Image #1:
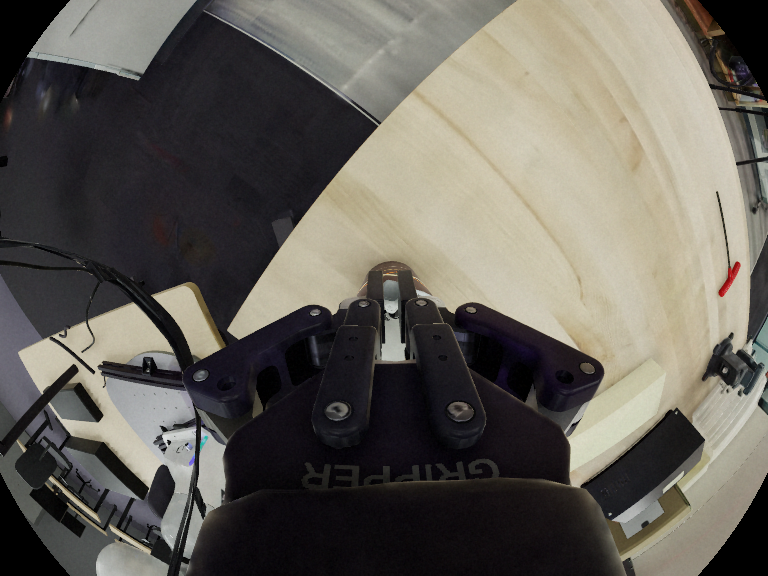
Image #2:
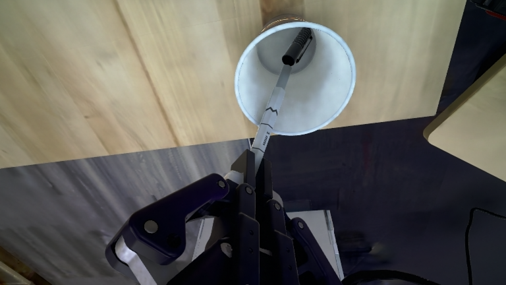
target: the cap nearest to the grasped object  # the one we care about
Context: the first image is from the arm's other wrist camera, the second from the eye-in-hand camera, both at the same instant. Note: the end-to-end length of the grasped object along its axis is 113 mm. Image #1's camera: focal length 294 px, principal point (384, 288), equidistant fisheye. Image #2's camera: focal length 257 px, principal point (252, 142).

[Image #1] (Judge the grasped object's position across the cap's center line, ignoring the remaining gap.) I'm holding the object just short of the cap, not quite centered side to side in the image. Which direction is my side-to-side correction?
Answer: Rightward.
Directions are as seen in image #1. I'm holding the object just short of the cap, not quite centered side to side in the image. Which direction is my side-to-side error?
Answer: Leftward.
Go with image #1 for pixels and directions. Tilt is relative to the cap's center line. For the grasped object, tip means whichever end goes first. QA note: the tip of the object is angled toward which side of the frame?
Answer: Right
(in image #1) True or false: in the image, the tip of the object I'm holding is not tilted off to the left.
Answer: True
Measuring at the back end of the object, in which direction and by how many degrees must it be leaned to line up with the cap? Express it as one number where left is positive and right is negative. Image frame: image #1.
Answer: -9°
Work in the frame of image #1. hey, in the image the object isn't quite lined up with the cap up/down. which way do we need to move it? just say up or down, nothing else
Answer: down
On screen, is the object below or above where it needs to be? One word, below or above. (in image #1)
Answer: above
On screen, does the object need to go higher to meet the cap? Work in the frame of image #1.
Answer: No
